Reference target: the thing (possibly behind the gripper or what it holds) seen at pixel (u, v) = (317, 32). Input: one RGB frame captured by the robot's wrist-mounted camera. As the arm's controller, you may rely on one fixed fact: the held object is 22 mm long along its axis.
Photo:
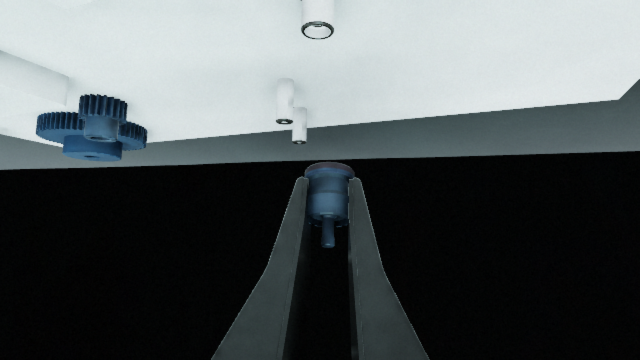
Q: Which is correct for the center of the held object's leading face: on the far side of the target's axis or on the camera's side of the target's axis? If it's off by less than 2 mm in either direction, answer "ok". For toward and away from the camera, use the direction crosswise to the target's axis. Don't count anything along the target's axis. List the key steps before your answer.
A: Leading end at [329, 171], target at [317, 32]
Gap along the axis ≈ 32.9 mm
Pushed straight on, it lands at [331, 62]
Its miss has a component of 30.1 px away from the camera
Scale that way ≈ 1.68 px/mm
Offset = 30.1 / 1.68 = 17.9 mm
=> Far side

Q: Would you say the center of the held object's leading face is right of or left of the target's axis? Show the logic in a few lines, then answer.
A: Leading end at [329, 171], target at [317, 32]
Gap along the axis ≈ 32.9 mm
Pushed straight on, it lands at [331, 62]
Its miss has a component of 14.2 px right
Scale that way ≈ 3.63 px/mm
Offset = 14.2 / 3.63 = 3.9 mm
=> Right

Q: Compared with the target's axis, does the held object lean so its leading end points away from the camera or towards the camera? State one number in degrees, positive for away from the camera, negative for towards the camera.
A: 16

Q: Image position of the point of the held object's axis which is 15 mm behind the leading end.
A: [328, 222]

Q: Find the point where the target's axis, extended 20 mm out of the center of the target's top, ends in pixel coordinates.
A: [315, 108]

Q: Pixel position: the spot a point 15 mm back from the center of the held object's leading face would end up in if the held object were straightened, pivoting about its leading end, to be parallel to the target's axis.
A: [328, 224]
